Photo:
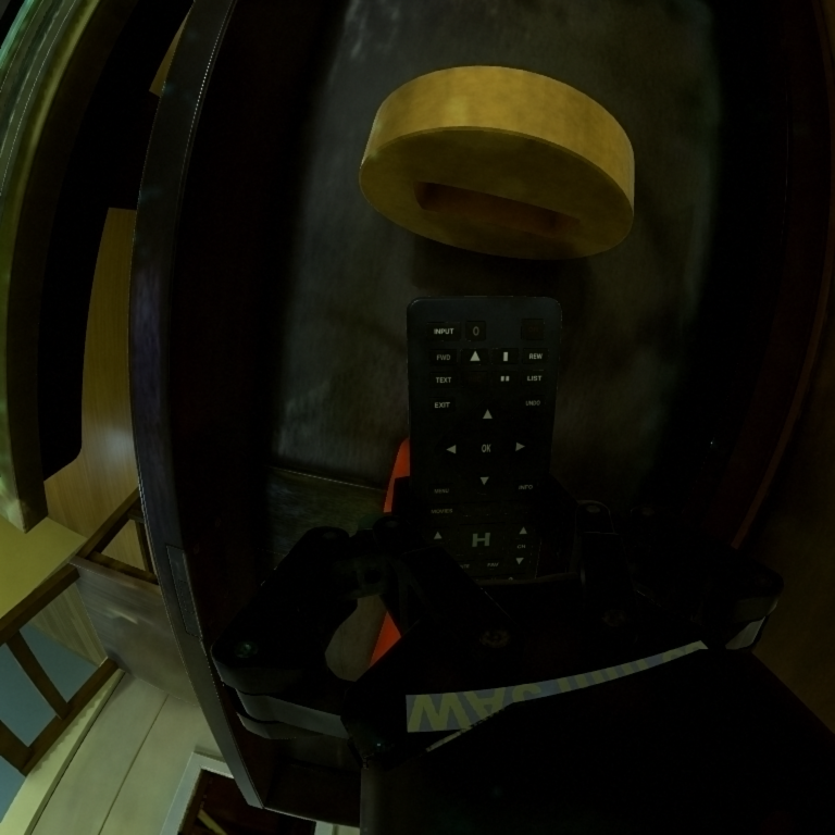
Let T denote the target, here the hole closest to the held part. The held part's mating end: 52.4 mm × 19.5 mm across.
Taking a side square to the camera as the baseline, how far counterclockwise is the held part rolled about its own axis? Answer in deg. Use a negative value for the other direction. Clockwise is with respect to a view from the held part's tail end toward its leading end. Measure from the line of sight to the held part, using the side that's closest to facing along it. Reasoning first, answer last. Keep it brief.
Across its leading end, its midline runs from [411, 295] to [549, 297]
Square to the camera, that would run from [412, 295] to [552, 297]
So it's rolled about 10° clockwise
Answer: -10

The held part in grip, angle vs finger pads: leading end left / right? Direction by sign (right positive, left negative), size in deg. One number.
0

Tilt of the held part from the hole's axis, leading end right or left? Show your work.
Leading end at [482, 295]
50 mm back along its center line: [480, 433]
If it were straight, that would be at [455, 437]
The difference has a component of 24.4 px right
At about 2.81 px/mm, that's 24.4 / 2.81 = 8.7 mm
Its tail end leans asin(8.7 / 50) = 10° that way, so its leading end points left
Answer: Left

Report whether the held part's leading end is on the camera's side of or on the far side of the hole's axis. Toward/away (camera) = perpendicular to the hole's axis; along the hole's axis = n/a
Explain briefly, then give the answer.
Leading end at [482, 295], hole at [493, 210]
Gap along the axis ≈ 28.6 mm
Pushed straight in, it lands at [494, 221]
Its miss has a component of 10.8 px away from the camera
Scale that way ≈ 1.18 px/mm
Offset = 10.8 / 1.18 = 9.2 mm
Answer: Far side

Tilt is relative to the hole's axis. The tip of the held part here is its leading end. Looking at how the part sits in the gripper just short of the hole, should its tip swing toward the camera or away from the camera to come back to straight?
Its tip should swing 13° away from the camera.

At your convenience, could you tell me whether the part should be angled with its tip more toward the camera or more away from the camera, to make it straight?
Away
